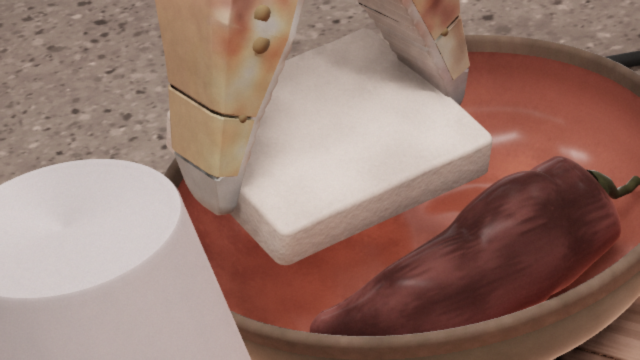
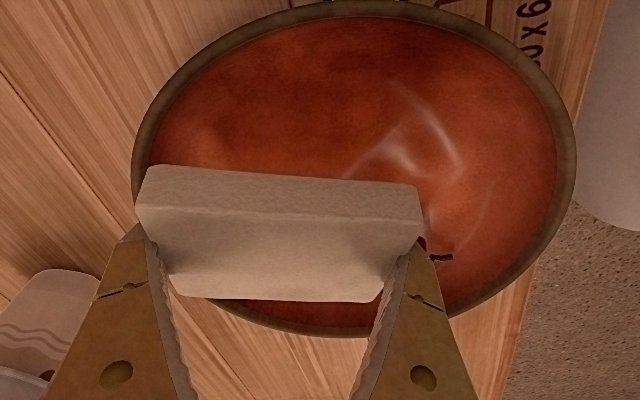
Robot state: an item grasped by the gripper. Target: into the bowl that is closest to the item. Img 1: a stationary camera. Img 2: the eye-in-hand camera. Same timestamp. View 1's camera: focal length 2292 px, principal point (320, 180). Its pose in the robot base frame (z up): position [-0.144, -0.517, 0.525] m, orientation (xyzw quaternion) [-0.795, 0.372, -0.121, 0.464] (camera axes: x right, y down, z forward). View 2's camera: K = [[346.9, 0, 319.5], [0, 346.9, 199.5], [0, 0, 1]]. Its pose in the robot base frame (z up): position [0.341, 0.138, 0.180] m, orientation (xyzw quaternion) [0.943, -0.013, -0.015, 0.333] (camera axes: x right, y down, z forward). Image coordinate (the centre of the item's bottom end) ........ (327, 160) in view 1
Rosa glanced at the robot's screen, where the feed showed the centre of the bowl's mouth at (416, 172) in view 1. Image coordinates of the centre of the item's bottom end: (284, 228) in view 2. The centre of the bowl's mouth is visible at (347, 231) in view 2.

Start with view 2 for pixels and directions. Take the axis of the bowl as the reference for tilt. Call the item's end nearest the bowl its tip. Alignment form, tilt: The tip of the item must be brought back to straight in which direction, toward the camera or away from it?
The tip must be brought back 16° away from the camera.
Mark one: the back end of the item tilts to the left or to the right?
right
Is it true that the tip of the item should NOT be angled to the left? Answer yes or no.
yes
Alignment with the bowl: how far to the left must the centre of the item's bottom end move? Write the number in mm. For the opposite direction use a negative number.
-28.9
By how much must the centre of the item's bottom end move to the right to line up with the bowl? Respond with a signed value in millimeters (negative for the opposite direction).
28.9
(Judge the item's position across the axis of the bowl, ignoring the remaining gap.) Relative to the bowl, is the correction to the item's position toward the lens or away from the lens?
Away from the lens
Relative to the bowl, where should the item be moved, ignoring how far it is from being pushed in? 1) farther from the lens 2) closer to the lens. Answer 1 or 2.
1
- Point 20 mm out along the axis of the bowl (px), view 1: (409, 128)
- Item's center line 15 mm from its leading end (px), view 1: (329, 130)
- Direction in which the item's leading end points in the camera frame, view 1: [-0.06, 0.73, 0.68]
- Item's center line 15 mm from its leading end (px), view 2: (283, 260)
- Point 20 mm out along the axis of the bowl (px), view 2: (348, 262)
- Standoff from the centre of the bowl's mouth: 15.5 mm
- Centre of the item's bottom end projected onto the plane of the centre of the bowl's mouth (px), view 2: (288, 205)
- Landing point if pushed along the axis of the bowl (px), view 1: (333, 194)
